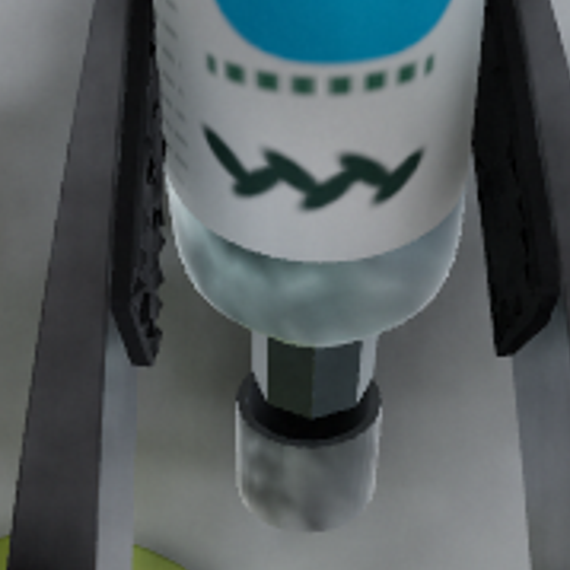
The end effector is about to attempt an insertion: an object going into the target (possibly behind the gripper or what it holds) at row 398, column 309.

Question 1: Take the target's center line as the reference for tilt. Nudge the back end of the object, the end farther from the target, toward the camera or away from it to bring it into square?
Away from it
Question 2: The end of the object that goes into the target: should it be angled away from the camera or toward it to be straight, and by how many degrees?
Toward the camera, 9°
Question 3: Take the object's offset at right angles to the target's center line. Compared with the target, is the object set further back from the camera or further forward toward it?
Further forward
